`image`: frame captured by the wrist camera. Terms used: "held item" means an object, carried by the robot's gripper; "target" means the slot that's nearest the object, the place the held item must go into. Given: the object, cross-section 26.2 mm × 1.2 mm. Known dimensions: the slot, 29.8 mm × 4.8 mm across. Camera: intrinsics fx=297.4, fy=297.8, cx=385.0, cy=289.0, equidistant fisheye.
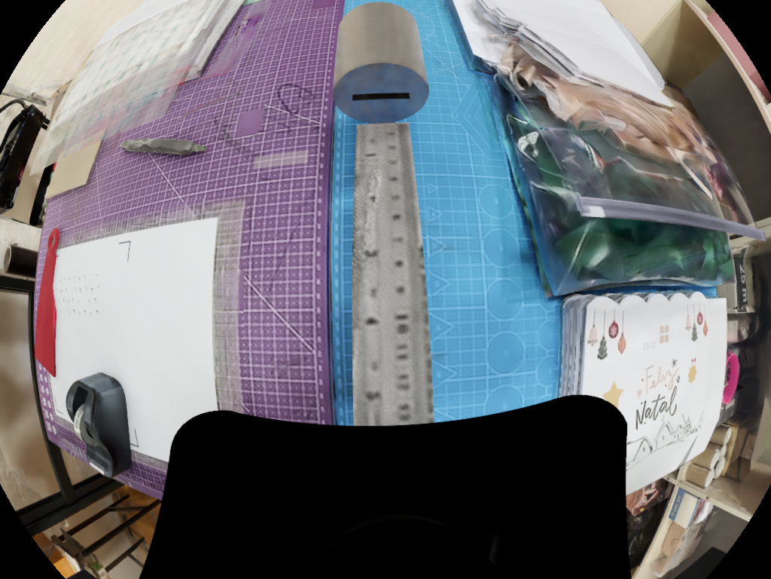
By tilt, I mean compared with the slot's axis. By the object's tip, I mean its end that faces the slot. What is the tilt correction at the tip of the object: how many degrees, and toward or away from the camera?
13° toward the camera
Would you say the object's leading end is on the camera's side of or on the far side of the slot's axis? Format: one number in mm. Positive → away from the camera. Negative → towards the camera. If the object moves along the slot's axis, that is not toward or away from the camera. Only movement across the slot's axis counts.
4.1
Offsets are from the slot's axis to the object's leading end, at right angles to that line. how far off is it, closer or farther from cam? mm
farther, 4.1 mm
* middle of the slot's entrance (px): (381, 96)
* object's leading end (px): (382, 124)
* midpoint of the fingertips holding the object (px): (396, 498)
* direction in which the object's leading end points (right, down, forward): [-0.03, -0.95, 0.32]
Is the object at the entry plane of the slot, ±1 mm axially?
no
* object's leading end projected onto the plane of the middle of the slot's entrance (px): (381, 101)
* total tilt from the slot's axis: 13°
